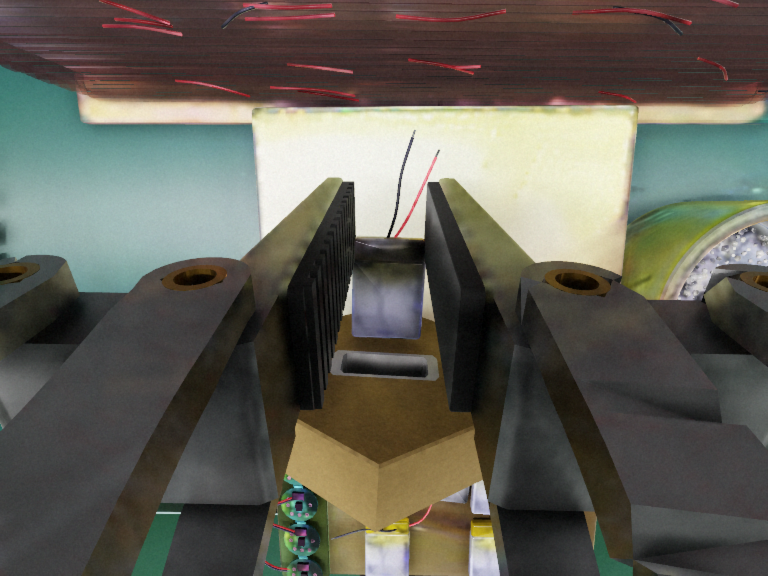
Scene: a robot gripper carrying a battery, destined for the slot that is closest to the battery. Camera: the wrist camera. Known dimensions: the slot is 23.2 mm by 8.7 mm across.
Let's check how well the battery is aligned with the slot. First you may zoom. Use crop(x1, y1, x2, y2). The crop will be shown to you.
crop(180, 20, 580, 420)
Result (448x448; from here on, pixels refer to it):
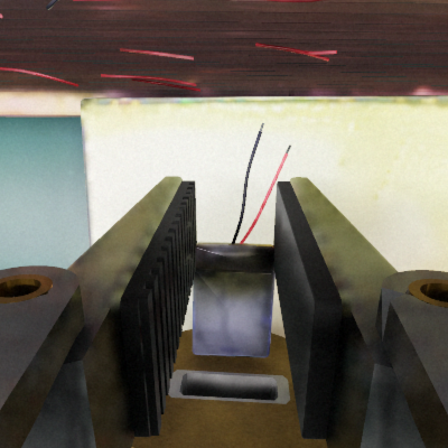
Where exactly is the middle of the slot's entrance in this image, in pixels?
[229, 386]
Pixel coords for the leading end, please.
[230, 353]
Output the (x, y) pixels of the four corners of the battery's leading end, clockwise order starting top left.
[193, 347], [268, 350], [269, 359], [191, 356]
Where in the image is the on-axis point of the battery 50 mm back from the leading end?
[239, 152]
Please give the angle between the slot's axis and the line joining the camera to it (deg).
52 degrees
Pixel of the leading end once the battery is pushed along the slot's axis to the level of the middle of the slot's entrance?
[230, 358]
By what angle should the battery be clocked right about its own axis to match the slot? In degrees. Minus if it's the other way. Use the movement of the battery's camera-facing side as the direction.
-1
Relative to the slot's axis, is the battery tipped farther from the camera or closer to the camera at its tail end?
Farther
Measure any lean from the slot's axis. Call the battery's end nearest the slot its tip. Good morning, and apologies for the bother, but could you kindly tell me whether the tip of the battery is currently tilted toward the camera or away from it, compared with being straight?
Toward
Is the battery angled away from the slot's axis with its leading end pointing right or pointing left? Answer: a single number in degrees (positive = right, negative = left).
1
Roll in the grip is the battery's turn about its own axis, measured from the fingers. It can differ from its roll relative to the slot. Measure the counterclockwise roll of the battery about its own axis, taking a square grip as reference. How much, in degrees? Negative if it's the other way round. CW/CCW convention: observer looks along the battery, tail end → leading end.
0
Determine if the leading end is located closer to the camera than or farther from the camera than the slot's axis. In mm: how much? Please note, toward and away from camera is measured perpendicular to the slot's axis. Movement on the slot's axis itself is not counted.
Farther, 11.5 mm
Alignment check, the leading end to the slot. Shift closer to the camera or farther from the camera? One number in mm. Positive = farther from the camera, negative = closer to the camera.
-11.5
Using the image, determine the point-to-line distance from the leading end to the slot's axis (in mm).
11.5 mm
